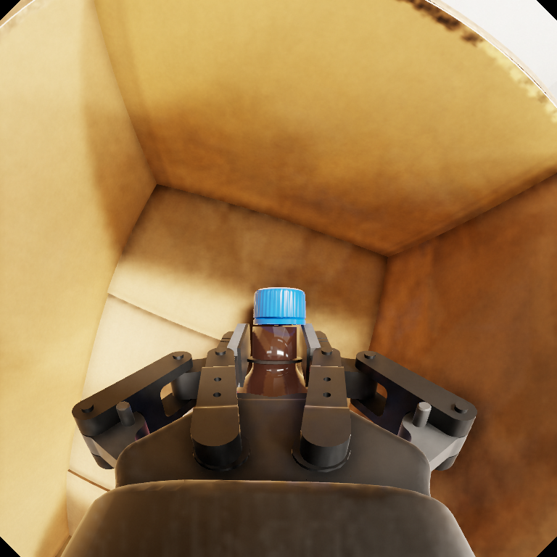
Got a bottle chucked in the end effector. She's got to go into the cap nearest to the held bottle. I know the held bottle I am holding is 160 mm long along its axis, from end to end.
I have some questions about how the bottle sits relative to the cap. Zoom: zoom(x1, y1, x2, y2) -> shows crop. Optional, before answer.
zoom(230, 300, 340, 410)
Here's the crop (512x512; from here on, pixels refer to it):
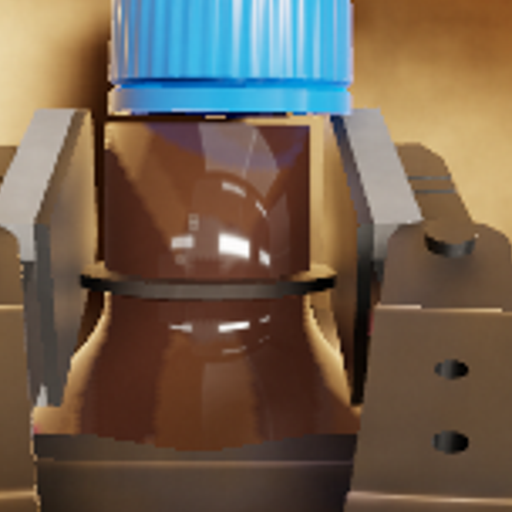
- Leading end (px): x=208, y=125
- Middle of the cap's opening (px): x=230, y=114
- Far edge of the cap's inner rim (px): x=229, y=116
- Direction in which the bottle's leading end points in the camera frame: [0.00, -0.98, 0.20]
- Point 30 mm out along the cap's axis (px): x=227, y=356
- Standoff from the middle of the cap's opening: 1.3 mm
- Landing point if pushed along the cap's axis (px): x=208, y=114
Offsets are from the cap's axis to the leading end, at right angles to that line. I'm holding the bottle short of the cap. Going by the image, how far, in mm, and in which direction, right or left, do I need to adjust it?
2.7 mm, right
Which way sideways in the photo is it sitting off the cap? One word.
left
